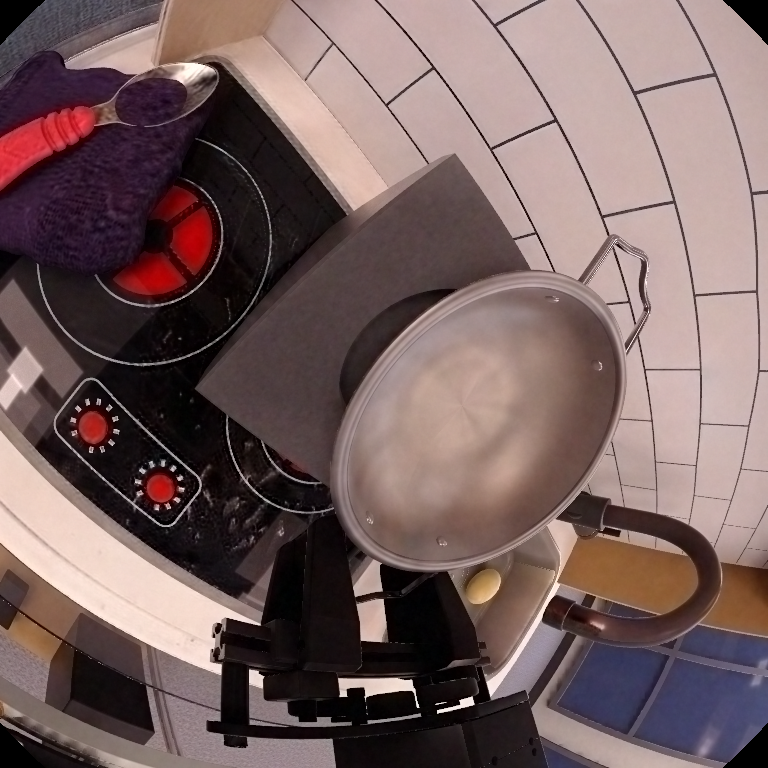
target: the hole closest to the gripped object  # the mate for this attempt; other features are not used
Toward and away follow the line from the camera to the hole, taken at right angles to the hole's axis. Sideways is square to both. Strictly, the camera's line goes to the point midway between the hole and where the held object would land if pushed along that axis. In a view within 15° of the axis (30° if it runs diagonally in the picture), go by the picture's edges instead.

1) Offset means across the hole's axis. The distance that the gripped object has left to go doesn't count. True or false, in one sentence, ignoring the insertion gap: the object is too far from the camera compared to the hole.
False, it is not too far from the camera.
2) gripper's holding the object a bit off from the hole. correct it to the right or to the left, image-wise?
to the left
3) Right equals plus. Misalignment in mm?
3.6 mm
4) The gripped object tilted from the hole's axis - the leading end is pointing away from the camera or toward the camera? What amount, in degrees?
away, 1 degree
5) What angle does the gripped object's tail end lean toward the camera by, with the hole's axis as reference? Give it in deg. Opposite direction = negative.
1
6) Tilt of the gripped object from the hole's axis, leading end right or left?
left
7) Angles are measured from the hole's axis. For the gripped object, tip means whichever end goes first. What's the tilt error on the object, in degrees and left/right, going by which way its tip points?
11° left
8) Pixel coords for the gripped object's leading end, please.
x=461, y=404
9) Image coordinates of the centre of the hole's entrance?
x=441, y=386
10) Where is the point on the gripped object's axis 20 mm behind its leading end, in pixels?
x=491, y=434
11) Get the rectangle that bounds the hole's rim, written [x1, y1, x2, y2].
[339, 289, 531, 460]
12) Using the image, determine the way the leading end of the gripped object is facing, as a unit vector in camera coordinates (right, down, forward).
[-0.28, -0.40, 0.87]
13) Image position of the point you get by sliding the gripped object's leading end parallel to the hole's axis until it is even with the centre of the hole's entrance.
x=448, y=379
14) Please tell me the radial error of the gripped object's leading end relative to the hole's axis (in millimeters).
3.9 mm
